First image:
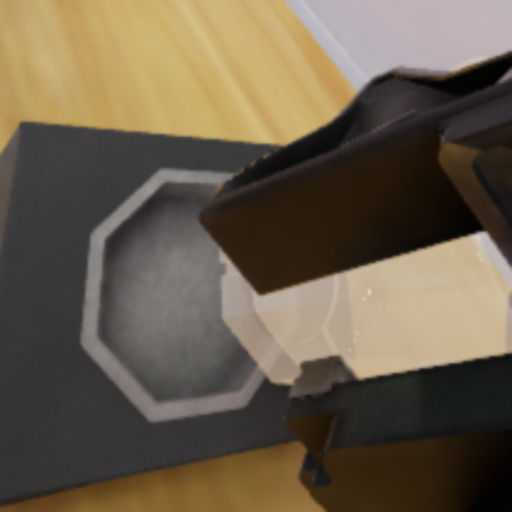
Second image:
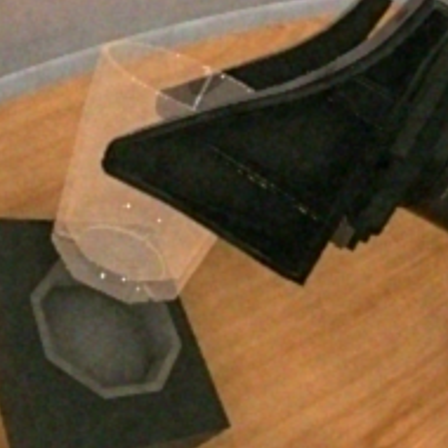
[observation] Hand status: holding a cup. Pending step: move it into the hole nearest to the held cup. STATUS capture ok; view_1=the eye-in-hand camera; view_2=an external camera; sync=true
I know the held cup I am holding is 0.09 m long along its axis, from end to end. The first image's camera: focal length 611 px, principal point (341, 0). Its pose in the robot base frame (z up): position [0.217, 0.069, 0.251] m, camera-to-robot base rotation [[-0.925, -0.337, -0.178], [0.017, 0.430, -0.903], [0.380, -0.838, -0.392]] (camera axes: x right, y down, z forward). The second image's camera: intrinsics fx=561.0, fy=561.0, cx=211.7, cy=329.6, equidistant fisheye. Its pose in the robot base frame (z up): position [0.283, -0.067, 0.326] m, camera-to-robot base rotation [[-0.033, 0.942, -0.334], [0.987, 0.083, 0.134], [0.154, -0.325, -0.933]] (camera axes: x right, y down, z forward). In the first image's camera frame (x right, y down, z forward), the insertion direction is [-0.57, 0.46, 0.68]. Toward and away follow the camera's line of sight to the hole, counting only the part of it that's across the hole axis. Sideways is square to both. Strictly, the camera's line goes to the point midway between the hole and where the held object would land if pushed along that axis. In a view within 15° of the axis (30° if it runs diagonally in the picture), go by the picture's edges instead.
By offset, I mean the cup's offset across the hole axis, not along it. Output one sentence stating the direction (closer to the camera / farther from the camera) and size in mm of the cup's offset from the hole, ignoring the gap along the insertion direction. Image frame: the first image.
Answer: The cup is 20.3 mm farther from the camera.
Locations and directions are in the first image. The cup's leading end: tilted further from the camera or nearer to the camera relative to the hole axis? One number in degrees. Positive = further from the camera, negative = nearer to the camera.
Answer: -16
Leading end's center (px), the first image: (290, 269)
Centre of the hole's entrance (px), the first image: (201, 282)
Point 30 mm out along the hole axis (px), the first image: (240, 267)
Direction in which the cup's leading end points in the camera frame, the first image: [-0.77, 0.40, 0.50]
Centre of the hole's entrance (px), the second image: (109, 322)
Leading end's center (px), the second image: (120, 257)
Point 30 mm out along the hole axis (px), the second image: (138, 289)
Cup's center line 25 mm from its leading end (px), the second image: (139, 213)
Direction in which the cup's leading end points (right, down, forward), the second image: [-0.43, 0.70, 0.57]
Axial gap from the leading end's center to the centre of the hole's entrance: 25.0 mm
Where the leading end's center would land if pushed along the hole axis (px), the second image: (97, 285)
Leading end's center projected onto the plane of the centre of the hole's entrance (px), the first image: (255, 280)
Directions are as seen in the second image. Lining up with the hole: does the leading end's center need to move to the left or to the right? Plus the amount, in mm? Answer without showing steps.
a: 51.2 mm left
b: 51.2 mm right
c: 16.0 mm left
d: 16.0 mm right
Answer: d
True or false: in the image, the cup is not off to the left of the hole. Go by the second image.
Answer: False
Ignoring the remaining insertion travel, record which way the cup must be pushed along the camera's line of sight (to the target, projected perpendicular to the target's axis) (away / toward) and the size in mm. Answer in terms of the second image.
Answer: Toward, 13.6 mm
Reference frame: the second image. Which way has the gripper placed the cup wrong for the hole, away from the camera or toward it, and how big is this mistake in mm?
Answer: Away from the camera, 13.6 mm.
